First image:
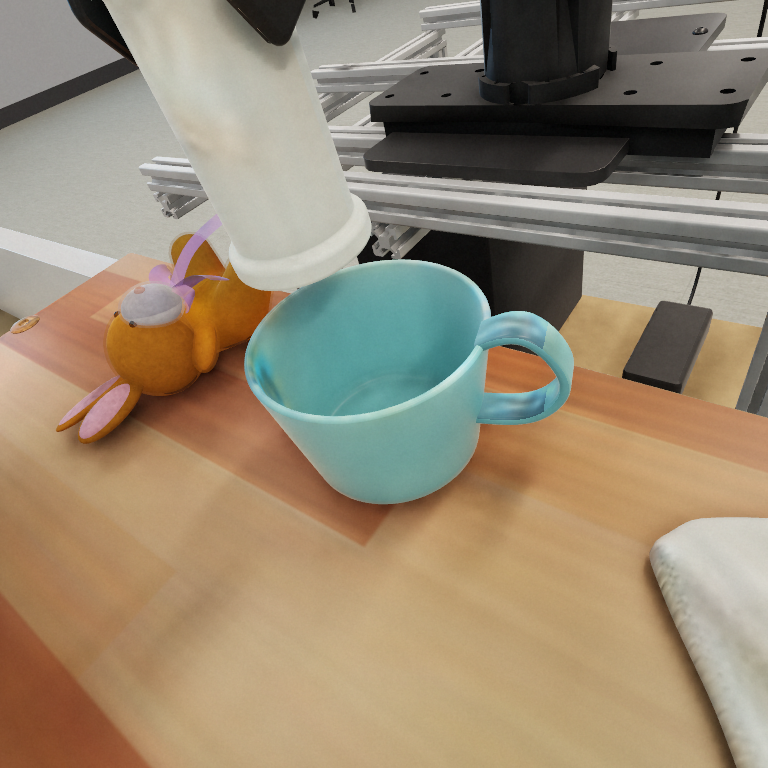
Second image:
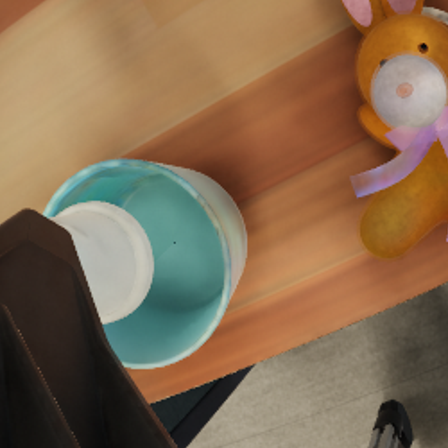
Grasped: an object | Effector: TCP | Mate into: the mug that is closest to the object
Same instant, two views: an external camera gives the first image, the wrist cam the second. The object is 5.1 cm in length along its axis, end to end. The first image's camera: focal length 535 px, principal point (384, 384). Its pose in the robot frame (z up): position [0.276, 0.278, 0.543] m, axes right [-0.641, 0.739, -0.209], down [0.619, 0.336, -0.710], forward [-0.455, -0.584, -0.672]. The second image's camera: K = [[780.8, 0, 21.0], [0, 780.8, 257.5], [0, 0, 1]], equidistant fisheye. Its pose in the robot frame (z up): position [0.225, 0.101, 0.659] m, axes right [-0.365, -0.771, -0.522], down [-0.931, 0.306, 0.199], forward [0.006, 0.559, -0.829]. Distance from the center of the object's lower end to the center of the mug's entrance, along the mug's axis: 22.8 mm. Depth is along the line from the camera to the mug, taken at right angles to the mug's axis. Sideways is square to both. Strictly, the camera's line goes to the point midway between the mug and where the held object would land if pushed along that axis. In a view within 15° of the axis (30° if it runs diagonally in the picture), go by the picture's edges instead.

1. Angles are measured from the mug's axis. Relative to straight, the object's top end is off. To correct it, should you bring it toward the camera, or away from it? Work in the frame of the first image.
away
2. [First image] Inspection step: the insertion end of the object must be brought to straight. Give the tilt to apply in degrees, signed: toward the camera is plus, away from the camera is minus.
2.0°
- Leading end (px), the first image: (304, 247)
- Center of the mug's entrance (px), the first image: (363, 327)
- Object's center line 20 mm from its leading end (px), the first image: (264, 154)
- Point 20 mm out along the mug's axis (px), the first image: (341, 252)
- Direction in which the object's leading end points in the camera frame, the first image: [0.26, 0.67, 0.70]
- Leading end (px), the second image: (99, 261)
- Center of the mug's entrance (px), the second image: (126, 267)
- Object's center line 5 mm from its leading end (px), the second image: (89, 264)
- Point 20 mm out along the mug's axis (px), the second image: (94, 283)
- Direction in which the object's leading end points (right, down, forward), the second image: [0.54, -0.13, 0.83]
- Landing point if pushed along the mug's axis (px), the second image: (136, 244)
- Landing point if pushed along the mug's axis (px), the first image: (334, 333)
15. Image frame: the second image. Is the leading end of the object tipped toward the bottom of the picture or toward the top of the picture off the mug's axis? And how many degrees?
Down, 3.9°
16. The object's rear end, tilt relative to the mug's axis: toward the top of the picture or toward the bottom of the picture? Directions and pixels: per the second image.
Up
